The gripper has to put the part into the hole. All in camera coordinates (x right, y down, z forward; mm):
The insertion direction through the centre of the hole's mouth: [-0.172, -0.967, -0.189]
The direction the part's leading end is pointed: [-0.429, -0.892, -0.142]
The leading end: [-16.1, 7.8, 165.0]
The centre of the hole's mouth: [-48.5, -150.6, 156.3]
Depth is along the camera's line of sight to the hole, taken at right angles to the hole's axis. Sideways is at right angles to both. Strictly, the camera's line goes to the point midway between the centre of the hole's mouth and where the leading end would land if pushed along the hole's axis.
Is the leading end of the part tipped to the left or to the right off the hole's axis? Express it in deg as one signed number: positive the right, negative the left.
-15
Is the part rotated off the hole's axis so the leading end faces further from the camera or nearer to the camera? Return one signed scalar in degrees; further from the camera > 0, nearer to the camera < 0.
4
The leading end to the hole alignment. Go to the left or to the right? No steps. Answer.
Left
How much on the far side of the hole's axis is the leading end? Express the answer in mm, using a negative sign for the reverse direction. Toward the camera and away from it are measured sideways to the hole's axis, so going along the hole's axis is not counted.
-22.3
